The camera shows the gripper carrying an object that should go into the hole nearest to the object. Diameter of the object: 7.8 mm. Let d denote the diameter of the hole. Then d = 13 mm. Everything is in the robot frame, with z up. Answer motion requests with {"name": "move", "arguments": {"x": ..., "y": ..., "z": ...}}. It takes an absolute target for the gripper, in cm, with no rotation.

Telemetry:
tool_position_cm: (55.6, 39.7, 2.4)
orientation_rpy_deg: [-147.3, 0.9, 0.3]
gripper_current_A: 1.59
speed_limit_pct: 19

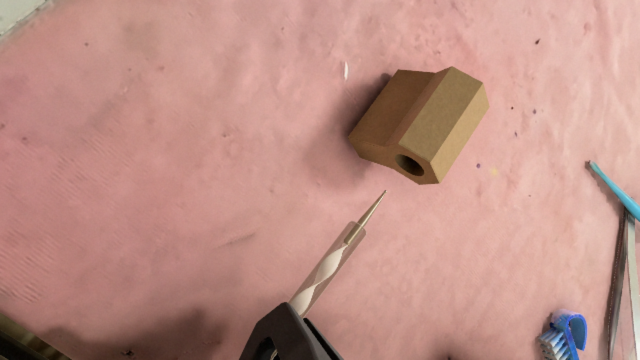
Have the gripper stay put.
{"name": "move", "arguments": {"x": 55.6, "y": 39.7, "z": 2.4}}
